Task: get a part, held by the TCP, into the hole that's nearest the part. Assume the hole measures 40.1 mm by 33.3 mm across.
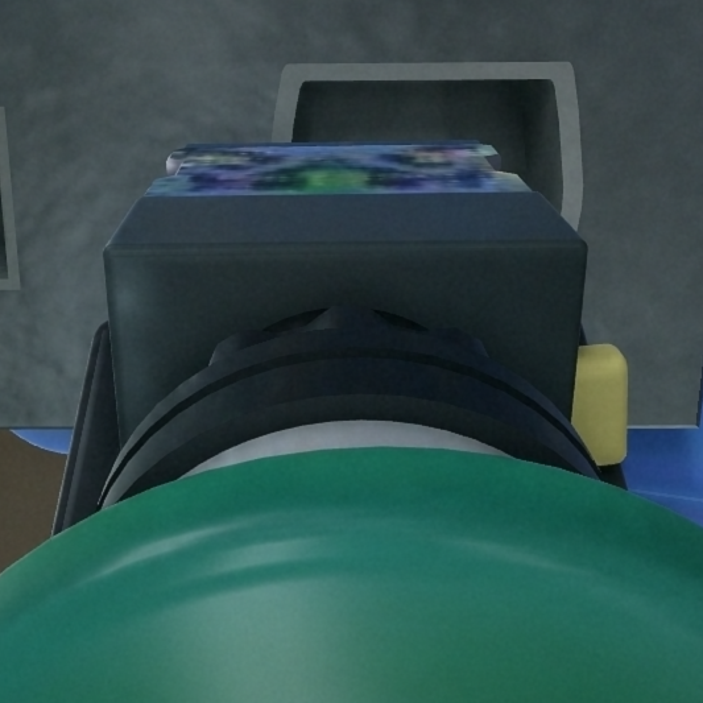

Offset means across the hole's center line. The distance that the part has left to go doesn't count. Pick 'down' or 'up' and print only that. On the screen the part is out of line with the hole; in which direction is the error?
down
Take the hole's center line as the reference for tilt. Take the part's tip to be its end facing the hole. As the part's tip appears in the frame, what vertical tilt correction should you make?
Tip tilted down
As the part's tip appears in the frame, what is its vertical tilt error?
Tip tilted up
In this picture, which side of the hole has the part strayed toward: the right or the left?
It has strayed toward the left.
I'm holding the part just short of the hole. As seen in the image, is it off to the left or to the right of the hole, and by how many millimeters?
To the left, 14.2 mm
